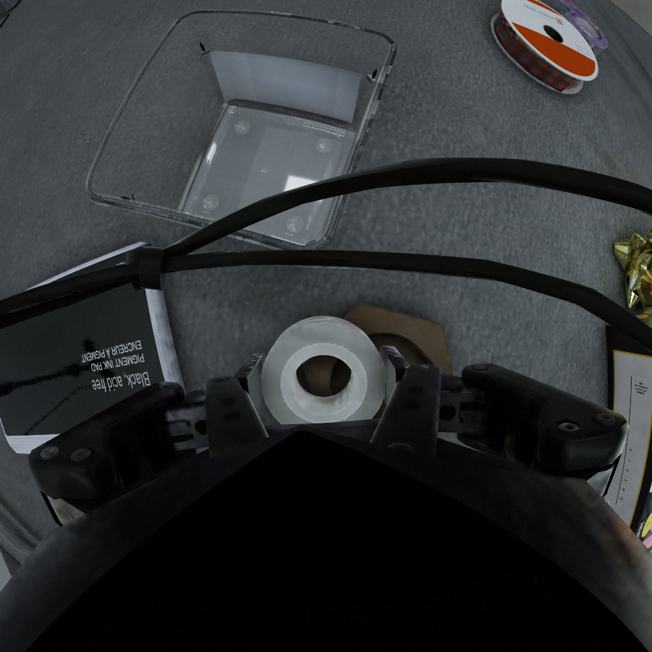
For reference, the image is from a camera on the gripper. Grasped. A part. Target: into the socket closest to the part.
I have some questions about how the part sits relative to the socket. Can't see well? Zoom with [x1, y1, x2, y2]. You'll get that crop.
[180, 230, 510, 560]
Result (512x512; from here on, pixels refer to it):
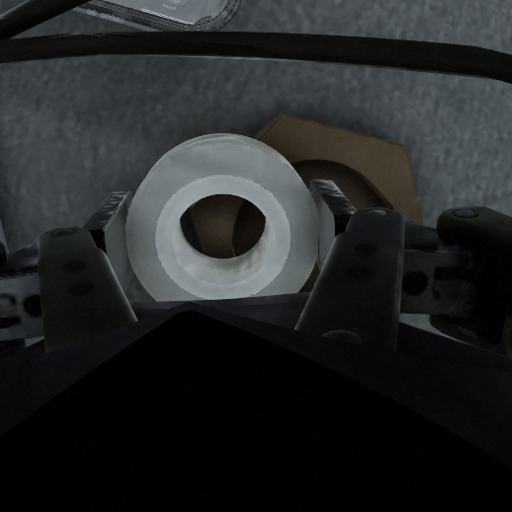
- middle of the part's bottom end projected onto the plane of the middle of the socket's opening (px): [225, 213]
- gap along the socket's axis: 8.2 mm
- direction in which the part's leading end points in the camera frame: [-0.01, -0.16, 0.99]
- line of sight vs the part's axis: 17°
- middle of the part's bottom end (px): [226, 218]
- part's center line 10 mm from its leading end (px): [226, 229]
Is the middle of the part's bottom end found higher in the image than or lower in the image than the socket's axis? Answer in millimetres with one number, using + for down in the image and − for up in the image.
-9.3
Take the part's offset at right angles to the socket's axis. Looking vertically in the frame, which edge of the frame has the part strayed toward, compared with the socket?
The top edge
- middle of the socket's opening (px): [317, 239]
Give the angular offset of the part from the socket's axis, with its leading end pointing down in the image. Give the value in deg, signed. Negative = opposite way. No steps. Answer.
-5
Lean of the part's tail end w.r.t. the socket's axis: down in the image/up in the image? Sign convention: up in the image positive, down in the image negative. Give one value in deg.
-5
